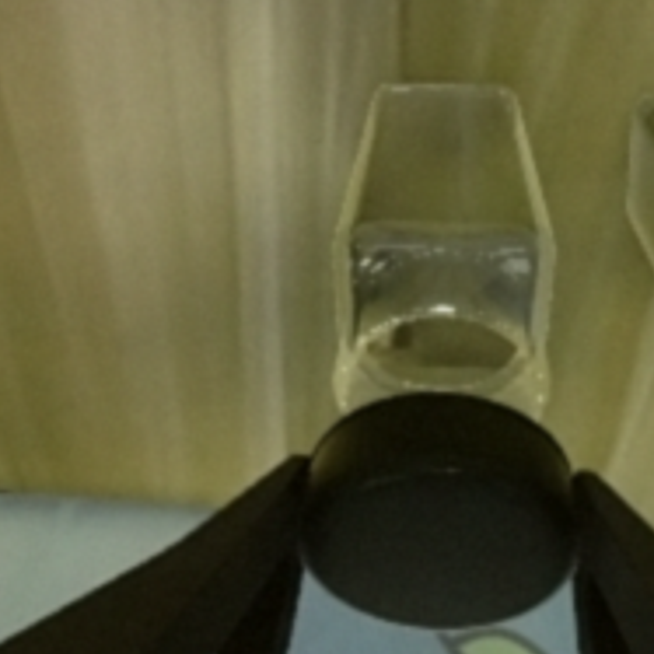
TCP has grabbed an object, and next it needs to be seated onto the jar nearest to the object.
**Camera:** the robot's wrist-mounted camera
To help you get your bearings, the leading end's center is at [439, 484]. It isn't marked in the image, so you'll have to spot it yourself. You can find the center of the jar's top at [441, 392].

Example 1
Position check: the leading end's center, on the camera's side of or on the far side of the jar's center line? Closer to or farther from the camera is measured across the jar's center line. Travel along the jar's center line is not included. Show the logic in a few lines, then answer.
Leading end at [439, 484], jar at [441, 392]
Gap along the axis ≈ 11.2 mm
Pushed straight on, it lands at [440, 432]
Its miss has a component of 40.3 px away from the camera
Scale that way ≈ 4.08 px/mm
Offset = 40.3 / 4.08 = 9.9 mm
Final answer: far side

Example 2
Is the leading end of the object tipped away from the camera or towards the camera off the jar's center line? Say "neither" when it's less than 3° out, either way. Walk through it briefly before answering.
If it were straight, the object would be seen about 51° from end-on
It's seen about 53° from end-on
Its tail end leans 53 - 51 = 2° away from the camera, so its leading end points towards the camera
Final answer: neither

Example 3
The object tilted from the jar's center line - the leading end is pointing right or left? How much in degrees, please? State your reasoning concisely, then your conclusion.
Leading end at [439, 484]
10 mm back along its center line: [437, 539]
If it were straight, that would be at [438, 538]
The difference has a component of 1.4 px left
At about 6.52 px/mm, that's 1.4 / 6.52 = 0.2 mm
Its tail end leans asin(0.2 / 10) = 1° that way, so its leading end points right
Final answer: 1° right

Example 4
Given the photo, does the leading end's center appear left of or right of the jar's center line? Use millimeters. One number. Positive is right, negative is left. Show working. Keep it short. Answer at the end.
Leading end at [439, 484], jar at [441, 392]
Gap along the axis ≈ 11.2 mm
Pushed straight on, it lands at [440, 432]
Its miss has a component of 0.8 px left
Scale that way ≈ 5.67 px/mm
Offset = 0.8 / 5.67 = 0.1 mm
Final answer: -0.1
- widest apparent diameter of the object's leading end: 264 px
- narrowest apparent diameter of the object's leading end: 171 px
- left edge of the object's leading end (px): [309, 479]
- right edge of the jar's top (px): [551, 394]
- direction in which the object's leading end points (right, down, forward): [0.04, -0.54, 0.84]
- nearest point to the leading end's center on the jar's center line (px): [440, 443]
